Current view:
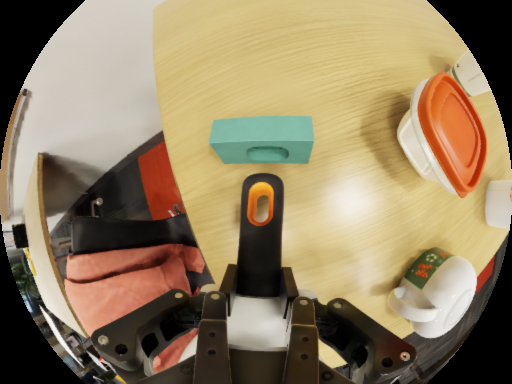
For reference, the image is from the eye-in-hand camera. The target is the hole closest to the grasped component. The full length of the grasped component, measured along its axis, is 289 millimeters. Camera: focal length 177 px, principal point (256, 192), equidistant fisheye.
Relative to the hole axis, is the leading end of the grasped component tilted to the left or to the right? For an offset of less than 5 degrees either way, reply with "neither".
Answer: neither
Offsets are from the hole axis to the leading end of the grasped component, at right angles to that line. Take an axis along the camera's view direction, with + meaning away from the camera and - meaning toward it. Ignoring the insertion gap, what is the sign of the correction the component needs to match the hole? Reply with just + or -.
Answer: -
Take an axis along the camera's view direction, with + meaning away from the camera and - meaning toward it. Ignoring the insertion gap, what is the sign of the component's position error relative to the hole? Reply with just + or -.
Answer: +
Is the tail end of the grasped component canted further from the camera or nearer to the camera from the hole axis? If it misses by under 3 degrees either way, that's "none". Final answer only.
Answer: none
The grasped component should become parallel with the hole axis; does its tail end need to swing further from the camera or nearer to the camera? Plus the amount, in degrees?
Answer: further, 1 degree
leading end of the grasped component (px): (263, 175)
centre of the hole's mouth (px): (267, 153)
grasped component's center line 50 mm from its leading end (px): (261, 231)
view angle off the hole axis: 61 degrees
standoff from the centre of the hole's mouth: 16.2 mm
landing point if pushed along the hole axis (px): (264, 159)
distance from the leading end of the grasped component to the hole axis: 11.2 mm
